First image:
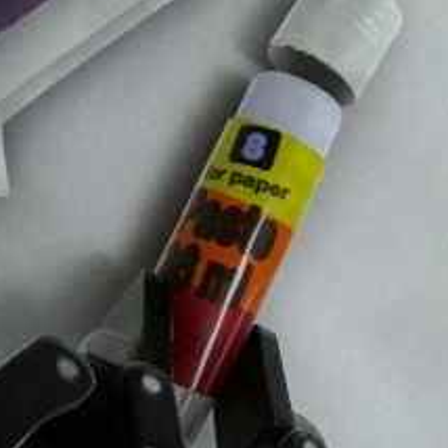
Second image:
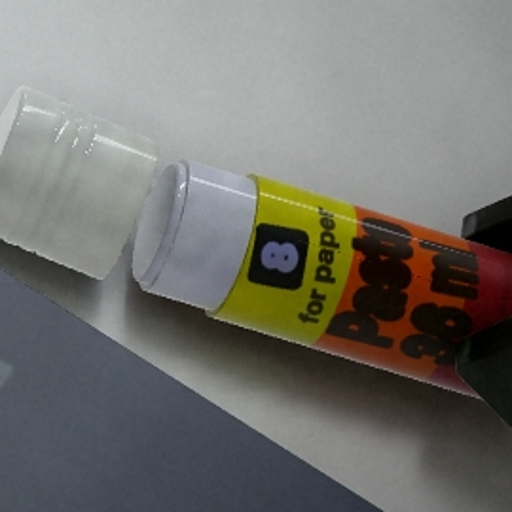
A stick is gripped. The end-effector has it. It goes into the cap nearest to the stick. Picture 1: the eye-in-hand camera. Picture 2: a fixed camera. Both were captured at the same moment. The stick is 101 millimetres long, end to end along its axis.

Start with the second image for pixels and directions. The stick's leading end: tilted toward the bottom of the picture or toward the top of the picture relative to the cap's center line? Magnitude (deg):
Down, 5°
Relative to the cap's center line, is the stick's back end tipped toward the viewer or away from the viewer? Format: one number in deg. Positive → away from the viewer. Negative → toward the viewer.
4
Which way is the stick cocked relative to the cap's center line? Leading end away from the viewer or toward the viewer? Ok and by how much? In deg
Toward, 4°
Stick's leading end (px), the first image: (300, 92)
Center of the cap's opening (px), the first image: (309, 76)
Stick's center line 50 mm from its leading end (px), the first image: (223, 257)
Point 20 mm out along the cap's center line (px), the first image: (273, 135)
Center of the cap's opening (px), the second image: (128, 211)
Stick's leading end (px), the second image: (153, 221)
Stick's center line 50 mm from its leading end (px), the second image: (392, 294)
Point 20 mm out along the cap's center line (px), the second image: (223, 250)
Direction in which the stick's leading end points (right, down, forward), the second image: [-0.94, -0.28, -0.19]
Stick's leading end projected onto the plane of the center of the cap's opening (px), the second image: (128, 210)
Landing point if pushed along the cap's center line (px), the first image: (310, 77)
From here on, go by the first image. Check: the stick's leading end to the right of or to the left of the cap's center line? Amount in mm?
Right, 0.3 mm
